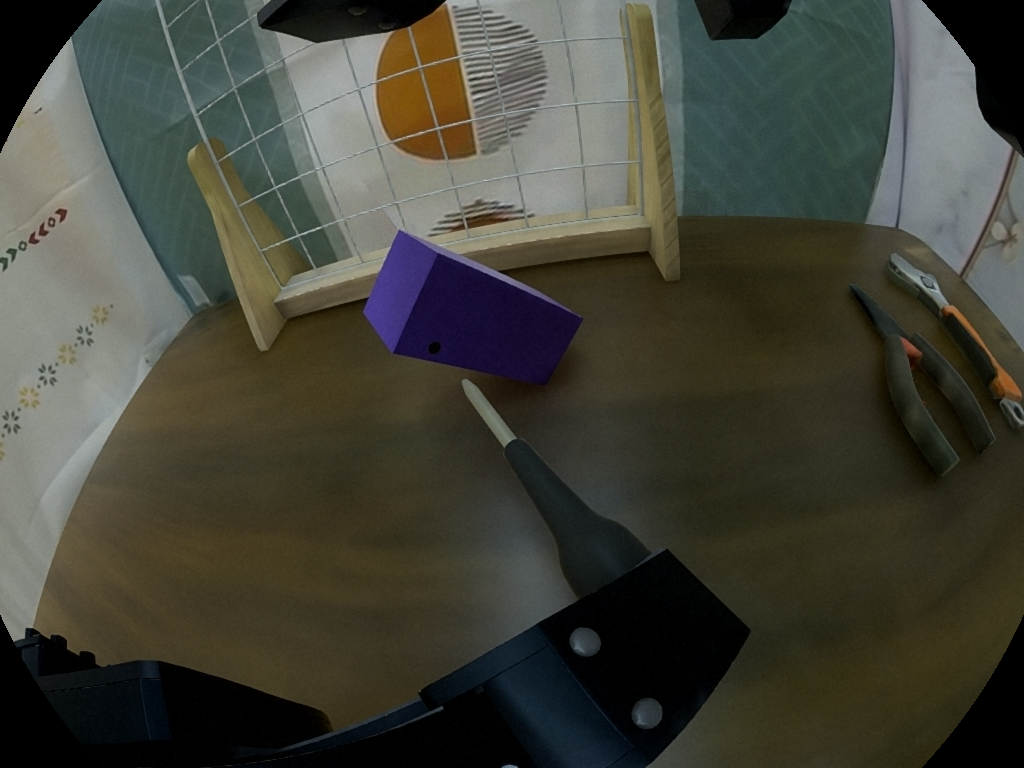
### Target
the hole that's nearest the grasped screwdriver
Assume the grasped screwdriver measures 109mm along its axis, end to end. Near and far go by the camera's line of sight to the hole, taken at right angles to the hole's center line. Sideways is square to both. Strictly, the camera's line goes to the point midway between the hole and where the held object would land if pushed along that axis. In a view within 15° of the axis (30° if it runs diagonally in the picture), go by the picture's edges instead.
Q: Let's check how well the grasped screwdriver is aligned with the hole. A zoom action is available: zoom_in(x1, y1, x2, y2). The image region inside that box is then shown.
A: zoom_in(390, 310, 520, 440)
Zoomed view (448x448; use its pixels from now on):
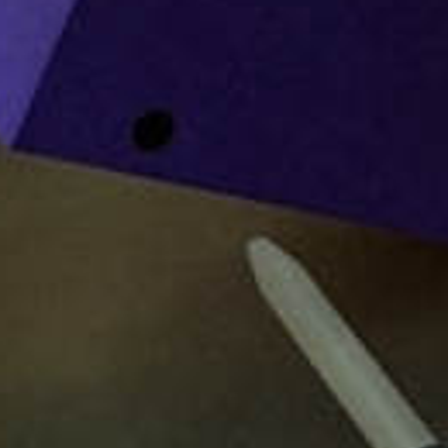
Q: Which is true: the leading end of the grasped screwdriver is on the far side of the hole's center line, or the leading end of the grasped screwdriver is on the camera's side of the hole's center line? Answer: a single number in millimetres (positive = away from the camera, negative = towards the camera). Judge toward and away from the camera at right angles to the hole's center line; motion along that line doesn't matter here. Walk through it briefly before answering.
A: Leading end at [257, 247], hole at [153, 131]
Gap along the axis ≈ 28.4 mm
Pushed straight in, it lands at [142, 122]
Its miss has a component of 14.6 px towards the camera
Scale that way ≈ 6.58 px/mm
Offset = 14.6 / 6.58 = 2.2 mm
Final answer: -2.2
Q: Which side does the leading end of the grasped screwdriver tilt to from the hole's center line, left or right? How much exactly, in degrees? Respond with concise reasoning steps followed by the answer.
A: Leading end at [257, 247]
20 mm back along its center line: [347, 367]
If it were straight, that would be at [362, 358]
The difference has a component of 16.8 px left
At about 10.76 px/mm, that's 16.8 / 10.76 = 1.6 mm
Its tail end leans asin(1.6 / 20) = 5° that way, so its leading end points right
Final answer: Right, 5°
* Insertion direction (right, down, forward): [-0.57, -0.52, 0.64]
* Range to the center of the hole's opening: 16.0 cm
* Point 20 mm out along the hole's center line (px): [231, 215]
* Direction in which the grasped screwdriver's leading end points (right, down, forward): [-0.50, -0.56, 0.66]
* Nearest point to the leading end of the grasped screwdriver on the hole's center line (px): [269, 256]
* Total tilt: 5°
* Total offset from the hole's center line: 2.2 mm
